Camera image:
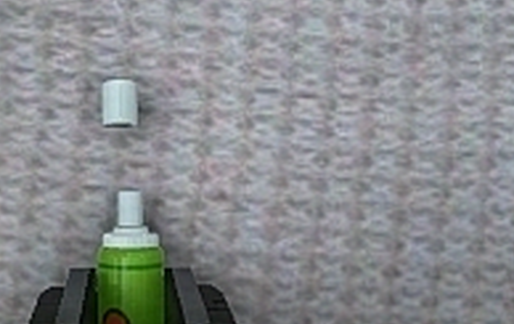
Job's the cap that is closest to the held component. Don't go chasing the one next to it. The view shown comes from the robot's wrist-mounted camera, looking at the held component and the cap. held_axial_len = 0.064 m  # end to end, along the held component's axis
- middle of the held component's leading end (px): (130, 191)
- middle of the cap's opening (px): (119, 125)
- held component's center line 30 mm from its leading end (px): (131, 305)
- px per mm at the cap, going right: 3.8
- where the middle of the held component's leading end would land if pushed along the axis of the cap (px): (129, 125)
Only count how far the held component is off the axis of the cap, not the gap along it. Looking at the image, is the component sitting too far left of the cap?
No
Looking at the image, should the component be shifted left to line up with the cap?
Yes
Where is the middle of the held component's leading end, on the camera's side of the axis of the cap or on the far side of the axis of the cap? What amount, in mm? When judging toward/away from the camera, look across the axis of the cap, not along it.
Hard to tell from this view: somewhere between 15.0 mm to the camera's side and 11.0 mm to the far side. I'd look again from closer, or from another side.
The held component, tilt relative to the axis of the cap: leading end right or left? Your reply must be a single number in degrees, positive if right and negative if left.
0
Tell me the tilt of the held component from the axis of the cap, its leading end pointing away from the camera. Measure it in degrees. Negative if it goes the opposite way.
0
